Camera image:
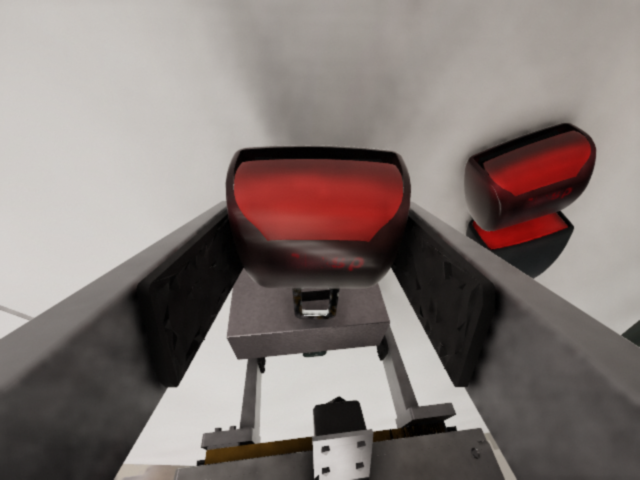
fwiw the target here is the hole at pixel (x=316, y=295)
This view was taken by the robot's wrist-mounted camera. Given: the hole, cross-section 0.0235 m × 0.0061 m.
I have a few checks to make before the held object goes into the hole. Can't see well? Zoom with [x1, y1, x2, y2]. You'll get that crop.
[250, 190, 420, 360]
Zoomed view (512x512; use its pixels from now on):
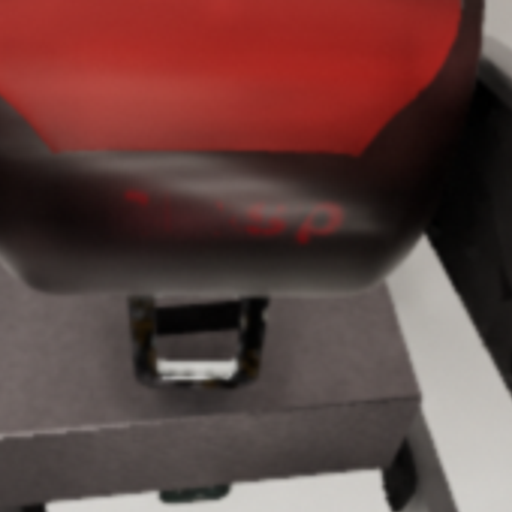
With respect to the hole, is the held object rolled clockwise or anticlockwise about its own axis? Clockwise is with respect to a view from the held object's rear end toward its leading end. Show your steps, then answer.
Across its leading end, its midline runs from (142, 382) to (250, 382)
Matched to the hole, that would run from (142, 387) to (250, 377)
So it's rolled about 6° clockwise
Answer: Clockwise
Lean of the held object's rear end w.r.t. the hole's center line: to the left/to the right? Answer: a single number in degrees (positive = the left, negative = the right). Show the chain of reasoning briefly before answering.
Leading end at (196, 382)
50 mm back along its center line: (201, 190)
If it were straight, that would be at (205, 188)
The difference has a component of 3.7 px to the left
At about 8.14 px/mm, that's 3.7 / 8.14 = 0.5 mm
Its rear end leans asin(0.5 / 50) = 1° that way, so its leading end points to the right
Answer: 1
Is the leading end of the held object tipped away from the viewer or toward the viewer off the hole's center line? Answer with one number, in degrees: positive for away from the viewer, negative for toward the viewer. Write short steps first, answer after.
If it were straight, the held object would be seen about 27° from end-on
It's seen about 27° from end-on
Its rear end leans 27 - 27 = 0°
Answer: 0
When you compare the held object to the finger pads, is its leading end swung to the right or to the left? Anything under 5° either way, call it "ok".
ok
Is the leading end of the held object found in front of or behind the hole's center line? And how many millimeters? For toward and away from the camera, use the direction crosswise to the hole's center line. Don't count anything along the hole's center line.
In front, 14.5 mm
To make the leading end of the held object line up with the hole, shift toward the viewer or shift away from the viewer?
Away
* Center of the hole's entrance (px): (199, 317)
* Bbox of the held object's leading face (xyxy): [141, 374, 251, 390]
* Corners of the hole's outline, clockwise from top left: (134, 308), (260, 298), (265, 327), (136, 337)
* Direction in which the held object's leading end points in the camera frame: [-0.03, 0.68, 0.73]
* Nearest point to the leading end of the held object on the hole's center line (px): (200, 308)
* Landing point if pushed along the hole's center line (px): (196, 391)
